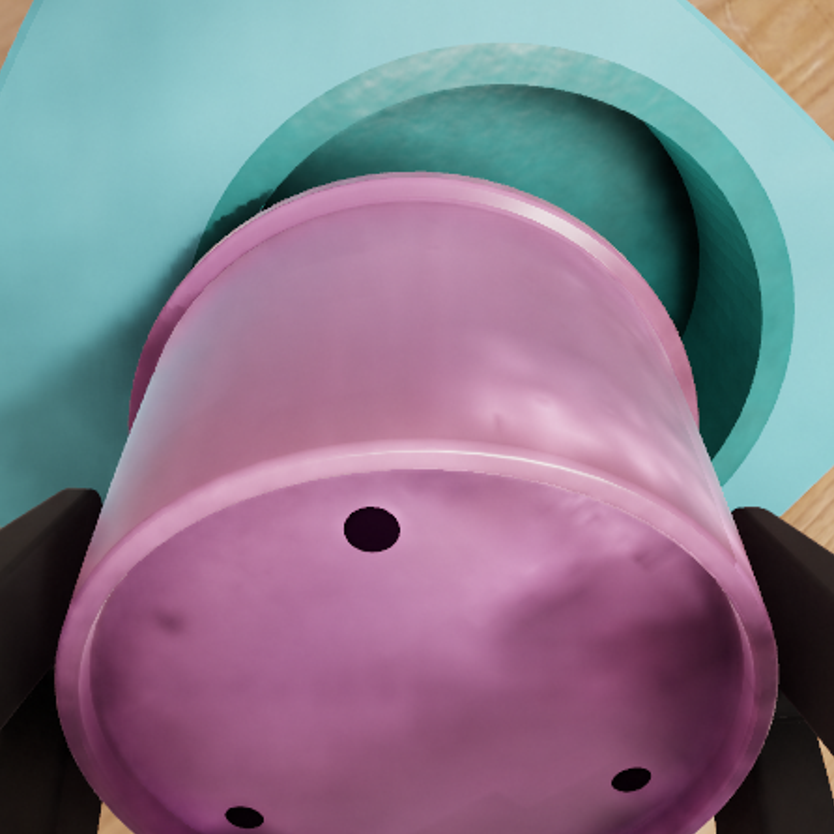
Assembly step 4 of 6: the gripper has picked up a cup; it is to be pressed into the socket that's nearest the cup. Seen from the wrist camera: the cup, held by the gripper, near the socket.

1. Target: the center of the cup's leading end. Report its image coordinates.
(413, 455)

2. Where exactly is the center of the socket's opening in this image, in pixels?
(499, 364)

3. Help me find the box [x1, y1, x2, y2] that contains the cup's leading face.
[138, 170, 689, 658]

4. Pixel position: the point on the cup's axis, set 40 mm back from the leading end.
(418, 757)

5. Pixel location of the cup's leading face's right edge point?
(690, 423)

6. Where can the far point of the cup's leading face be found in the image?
(446, 657)

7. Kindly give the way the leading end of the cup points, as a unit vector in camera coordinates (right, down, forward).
[-0.03, -0.53, 0.84]

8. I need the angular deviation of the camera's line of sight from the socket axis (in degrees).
29°

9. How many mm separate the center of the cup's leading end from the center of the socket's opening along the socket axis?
12 mm

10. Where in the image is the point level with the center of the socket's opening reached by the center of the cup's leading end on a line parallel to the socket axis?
(411, 395)

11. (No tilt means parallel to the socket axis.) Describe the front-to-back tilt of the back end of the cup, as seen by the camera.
Leaning toward the camera

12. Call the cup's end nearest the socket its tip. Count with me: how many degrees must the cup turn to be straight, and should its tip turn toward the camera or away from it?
4 degrees, toward the camera.

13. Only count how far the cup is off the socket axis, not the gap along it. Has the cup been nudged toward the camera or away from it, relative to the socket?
Away from it

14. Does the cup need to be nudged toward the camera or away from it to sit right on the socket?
Toward it
